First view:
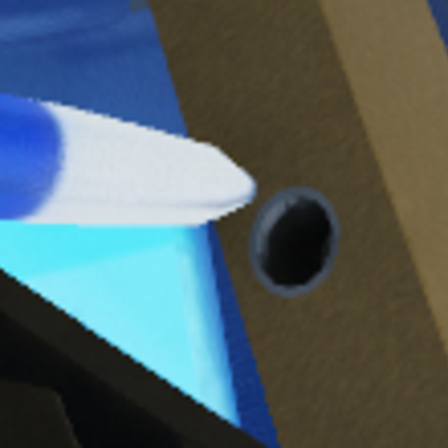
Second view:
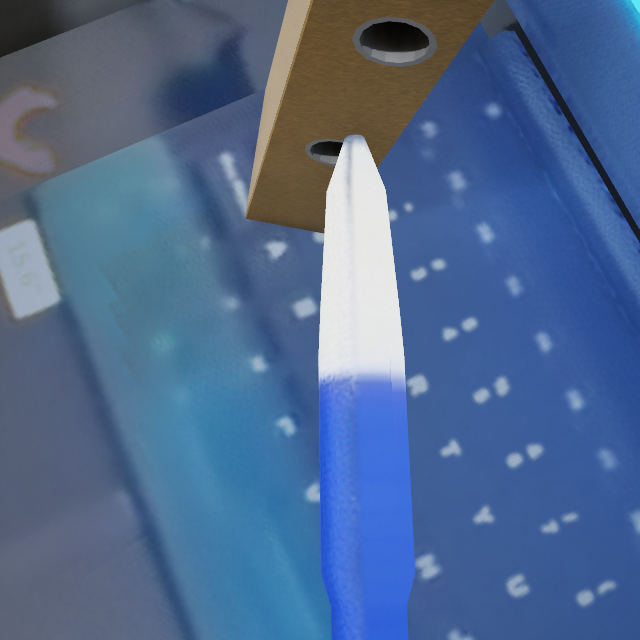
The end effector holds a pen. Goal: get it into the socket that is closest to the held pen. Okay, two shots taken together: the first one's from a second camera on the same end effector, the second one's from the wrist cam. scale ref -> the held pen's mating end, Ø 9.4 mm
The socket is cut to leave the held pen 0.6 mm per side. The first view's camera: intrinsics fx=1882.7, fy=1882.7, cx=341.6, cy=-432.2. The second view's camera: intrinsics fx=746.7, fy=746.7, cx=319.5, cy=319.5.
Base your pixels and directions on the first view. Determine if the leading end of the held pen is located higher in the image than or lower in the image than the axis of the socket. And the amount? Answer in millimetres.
higher, 3.5 mm

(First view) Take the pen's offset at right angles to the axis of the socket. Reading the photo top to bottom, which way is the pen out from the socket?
Toward the top

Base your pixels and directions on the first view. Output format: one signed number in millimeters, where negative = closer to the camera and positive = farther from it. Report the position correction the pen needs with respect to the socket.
2.1

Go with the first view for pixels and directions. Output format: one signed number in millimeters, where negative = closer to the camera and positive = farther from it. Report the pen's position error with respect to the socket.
-2.1

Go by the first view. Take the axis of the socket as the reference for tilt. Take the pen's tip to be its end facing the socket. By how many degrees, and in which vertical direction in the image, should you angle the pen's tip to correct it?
7° down

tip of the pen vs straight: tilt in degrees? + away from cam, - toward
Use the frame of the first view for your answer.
-4°
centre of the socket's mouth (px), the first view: (294, 240)
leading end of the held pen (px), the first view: (245, 190)
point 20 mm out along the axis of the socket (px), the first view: (201, 209)
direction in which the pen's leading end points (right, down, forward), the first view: [0.59, 0.33, 0.74]
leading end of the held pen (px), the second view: (354, 139)
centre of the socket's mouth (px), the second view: (394, 43)
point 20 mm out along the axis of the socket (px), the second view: (379, 166)
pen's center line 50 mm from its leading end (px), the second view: (365, 492)
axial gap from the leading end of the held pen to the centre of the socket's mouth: 16.0 mm
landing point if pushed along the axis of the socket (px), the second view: (367, 41)
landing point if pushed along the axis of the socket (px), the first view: (317, 216)

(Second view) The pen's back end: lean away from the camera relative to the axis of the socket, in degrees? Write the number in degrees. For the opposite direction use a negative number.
-1
